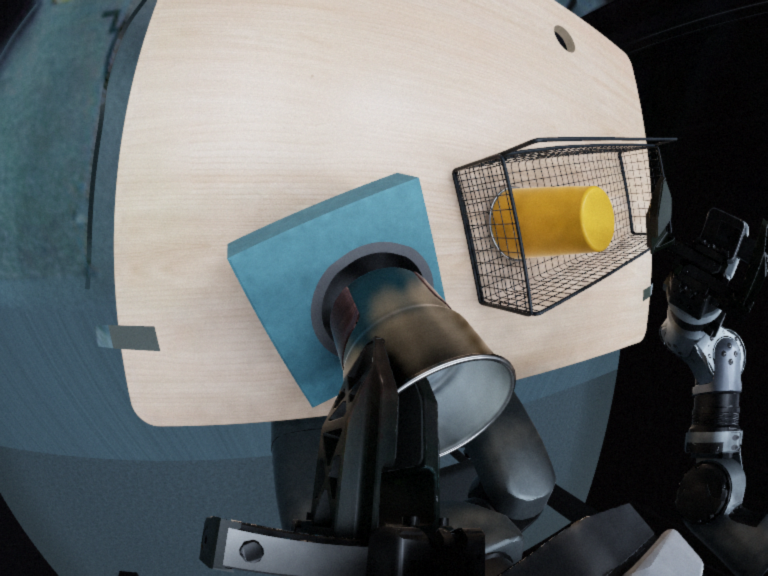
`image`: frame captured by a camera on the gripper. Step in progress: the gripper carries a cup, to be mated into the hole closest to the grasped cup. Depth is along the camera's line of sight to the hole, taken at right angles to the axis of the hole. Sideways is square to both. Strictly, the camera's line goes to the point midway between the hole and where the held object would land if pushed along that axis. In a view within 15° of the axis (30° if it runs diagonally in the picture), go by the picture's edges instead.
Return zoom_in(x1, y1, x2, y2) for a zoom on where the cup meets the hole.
zoom_in(250, 150, 550, 450)
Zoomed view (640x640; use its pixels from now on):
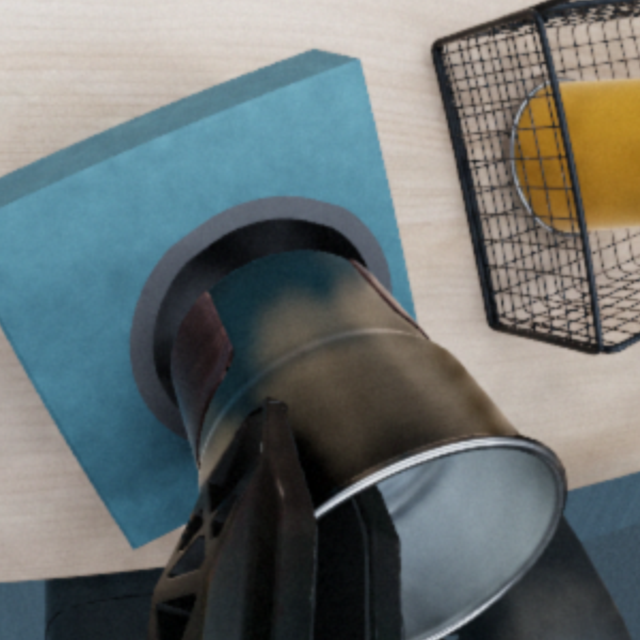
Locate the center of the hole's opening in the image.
(269, 331)
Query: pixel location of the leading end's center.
(281, 345)
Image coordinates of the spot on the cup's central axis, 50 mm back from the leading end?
(349, 466)
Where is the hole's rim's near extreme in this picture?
(197, 251)
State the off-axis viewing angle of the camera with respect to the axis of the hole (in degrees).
35.6°
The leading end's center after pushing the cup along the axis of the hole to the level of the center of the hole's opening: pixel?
(267, 330)
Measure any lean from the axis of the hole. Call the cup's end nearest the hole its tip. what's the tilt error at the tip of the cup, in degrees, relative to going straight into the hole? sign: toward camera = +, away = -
+3.7°
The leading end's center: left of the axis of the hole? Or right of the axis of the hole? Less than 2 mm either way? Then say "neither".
neither
